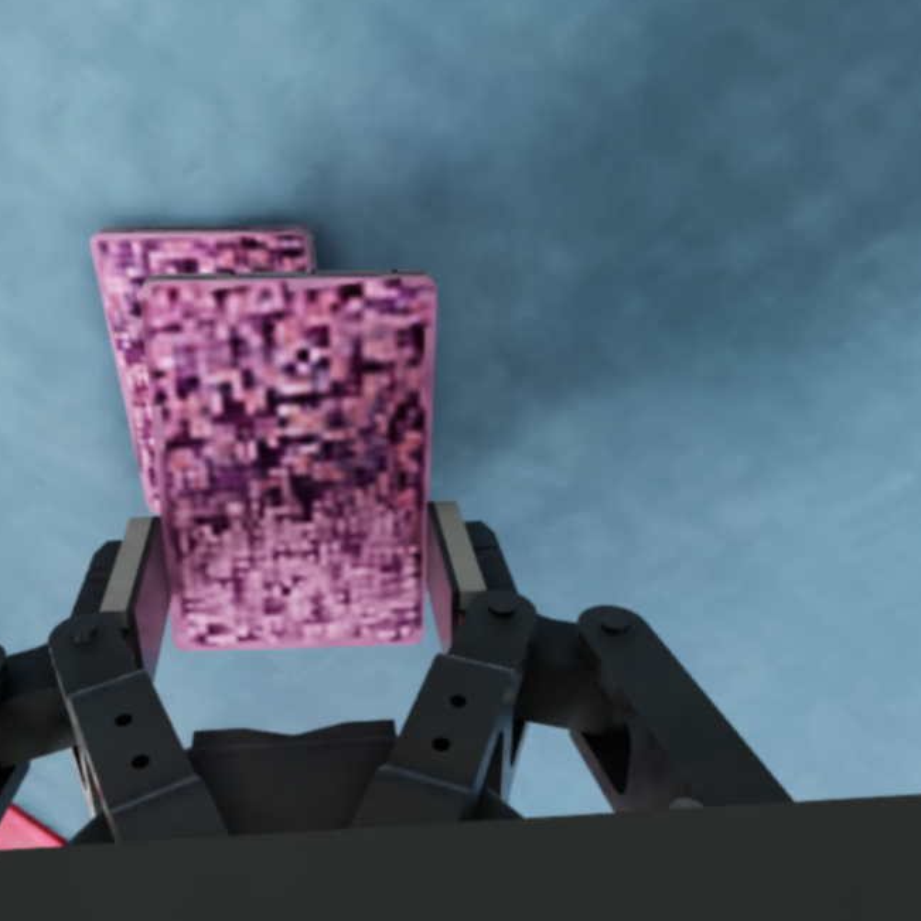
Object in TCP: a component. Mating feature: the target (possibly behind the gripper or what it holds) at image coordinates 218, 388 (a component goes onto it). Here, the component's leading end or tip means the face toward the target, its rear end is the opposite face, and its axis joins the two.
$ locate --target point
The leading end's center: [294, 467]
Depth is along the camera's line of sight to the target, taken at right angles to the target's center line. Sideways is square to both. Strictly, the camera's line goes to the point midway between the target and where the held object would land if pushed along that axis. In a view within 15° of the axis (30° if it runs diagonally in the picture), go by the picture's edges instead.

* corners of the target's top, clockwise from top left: [86, 232], [308, 231], [336, 526], [148, 513]
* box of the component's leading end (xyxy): [142, 269, 434, 635]
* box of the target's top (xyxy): [86, 231, 336, 526]
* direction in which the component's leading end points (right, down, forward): [-0.03, -0.39, 0.92]
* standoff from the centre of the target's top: 45 mm
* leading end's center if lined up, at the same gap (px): [158, 479]
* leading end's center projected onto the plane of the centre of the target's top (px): [335, 375]

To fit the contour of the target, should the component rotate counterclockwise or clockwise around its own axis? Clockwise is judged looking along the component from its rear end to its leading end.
counterclockwise

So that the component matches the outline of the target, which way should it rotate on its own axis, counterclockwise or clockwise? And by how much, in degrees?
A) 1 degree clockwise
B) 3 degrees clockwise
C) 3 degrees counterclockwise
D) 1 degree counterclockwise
C

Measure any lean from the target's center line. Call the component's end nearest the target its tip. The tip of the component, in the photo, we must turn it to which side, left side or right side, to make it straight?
right

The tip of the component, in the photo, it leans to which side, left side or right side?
left

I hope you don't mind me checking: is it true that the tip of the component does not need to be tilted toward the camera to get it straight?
No

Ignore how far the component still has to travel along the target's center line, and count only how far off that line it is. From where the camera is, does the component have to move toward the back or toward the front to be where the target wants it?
back

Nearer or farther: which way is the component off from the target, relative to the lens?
Nearer

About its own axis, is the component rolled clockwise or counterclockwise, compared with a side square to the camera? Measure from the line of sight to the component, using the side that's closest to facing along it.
counterclockwise
